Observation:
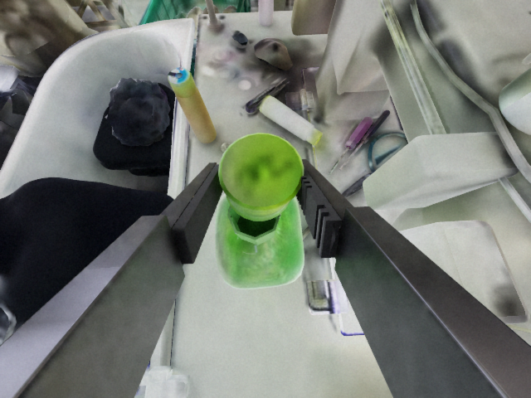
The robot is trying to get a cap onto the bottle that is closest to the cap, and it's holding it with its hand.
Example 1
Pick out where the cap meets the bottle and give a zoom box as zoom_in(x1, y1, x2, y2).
zoom_in(180, 150, 320, 290)
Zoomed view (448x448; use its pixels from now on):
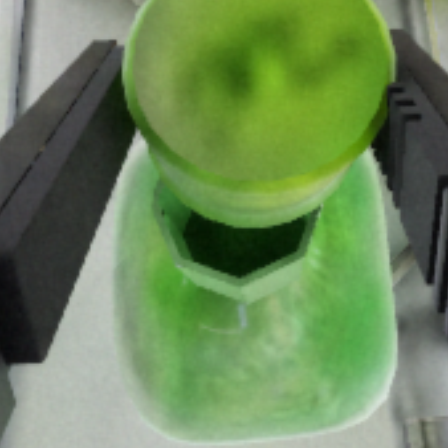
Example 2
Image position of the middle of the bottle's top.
(237, 197)
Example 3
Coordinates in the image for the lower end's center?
(252, 122)
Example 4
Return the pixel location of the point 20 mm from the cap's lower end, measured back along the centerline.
(248, 83)
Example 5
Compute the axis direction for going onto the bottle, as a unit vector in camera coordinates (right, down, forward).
[0.00, 0.31, 0.95]
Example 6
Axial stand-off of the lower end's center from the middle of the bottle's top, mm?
Can't tell exactly from nearly end-on: probably 1 to 13 mm. A look from the side would help.
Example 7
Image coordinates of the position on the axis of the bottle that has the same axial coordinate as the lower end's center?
(235, 190)
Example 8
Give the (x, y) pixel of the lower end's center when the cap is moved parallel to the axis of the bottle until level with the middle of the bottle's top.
(253, 131)
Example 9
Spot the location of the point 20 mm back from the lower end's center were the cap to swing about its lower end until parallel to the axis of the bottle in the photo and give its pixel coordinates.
(248, 71)
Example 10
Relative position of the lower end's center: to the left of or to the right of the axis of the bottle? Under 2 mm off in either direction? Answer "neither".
right
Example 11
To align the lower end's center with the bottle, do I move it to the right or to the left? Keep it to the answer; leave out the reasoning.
left
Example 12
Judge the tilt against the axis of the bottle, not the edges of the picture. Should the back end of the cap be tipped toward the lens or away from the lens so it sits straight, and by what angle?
Away from the lens, 5.2°
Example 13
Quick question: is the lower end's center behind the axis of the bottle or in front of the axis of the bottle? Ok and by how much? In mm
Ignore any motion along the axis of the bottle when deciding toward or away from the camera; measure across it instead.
11.7 mm behind
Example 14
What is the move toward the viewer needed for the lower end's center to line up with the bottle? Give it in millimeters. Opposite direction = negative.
+11.7
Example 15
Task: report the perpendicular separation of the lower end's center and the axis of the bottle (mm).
12.6
